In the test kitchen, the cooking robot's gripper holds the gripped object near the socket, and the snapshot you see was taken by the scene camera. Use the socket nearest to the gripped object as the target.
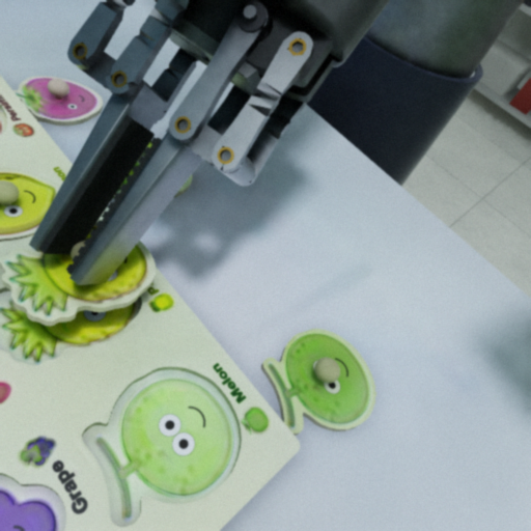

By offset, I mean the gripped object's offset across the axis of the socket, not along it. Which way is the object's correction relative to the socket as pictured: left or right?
Left

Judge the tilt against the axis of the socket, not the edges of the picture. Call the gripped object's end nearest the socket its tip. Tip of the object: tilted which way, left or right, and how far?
4.5° to the left

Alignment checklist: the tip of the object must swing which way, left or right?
right

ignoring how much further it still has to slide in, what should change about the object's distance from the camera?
make it closer

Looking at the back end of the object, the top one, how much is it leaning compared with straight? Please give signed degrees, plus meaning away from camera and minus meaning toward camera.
+3.5°
